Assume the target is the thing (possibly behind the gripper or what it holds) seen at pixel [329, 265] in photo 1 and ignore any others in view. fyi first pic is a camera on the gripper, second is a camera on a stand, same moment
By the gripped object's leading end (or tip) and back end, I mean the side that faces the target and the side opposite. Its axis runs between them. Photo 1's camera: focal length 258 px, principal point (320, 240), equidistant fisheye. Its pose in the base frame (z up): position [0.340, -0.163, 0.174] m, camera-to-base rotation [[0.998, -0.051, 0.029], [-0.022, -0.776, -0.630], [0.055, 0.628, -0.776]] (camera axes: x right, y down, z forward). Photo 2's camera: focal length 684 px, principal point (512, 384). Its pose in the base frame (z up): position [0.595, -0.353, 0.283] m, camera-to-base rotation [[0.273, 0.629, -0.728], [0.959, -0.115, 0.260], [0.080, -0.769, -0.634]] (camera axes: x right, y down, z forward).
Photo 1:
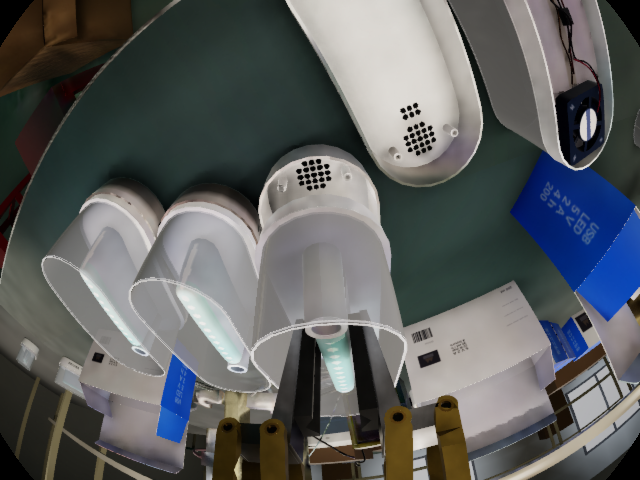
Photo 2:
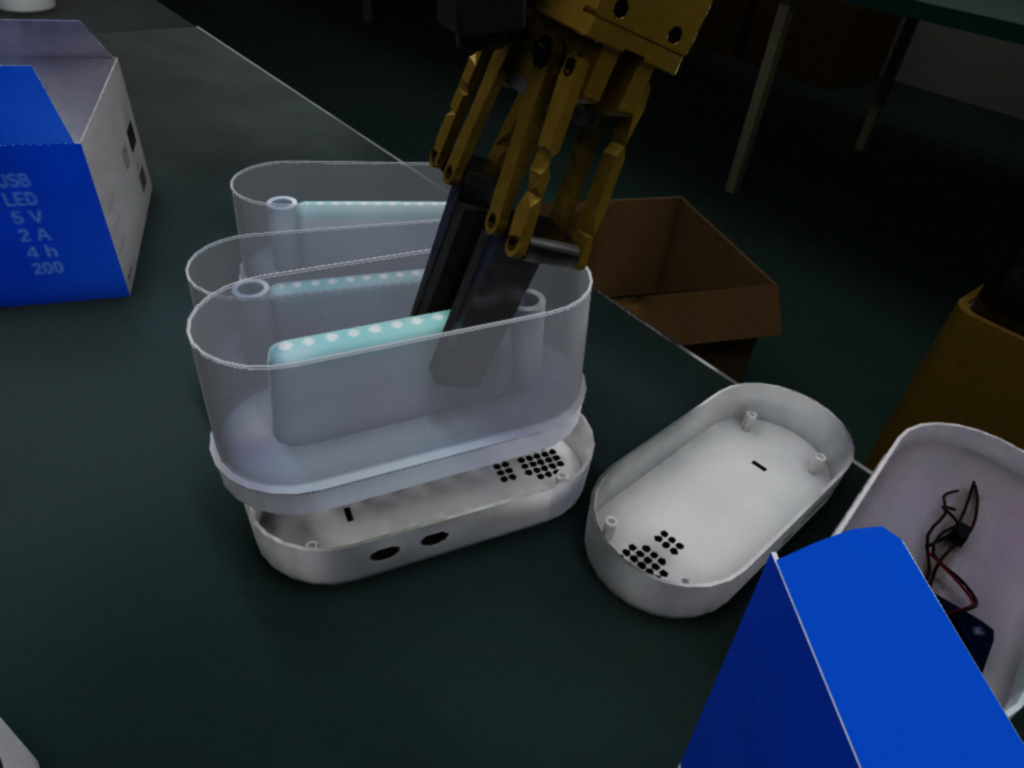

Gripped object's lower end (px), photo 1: (332, 295)
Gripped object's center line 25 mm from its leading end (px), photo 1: (334, 324)
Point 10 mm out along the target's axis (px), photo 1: (330, 274)
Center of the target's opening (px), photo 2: (430, 456)
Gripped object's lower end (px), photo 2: (412, 425)
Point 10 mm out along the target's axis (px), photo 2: (430, 442)
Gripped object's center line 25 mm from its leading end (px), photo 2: (410, 385)
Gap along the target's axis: 23.6 mm
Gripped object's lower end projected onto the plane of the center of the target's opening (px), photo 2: (412, 459)
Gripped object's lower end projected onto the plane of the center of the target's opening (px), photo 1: (329, 273)
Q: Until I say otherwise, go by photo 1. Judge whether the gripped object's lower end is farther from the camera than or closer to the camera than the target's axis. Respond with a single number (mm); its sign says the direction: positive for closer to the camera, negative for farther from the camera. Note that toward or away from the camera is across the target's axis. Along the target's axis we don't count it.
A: -9.2
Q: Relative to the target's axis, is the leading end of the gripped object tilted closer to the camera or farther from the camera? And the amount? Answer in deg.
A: 1° closer
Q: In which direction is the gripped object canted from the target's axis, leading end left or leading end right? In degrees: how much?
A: 1° right
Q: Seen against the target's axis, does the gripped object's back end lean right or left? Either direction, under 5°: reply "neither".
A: neither
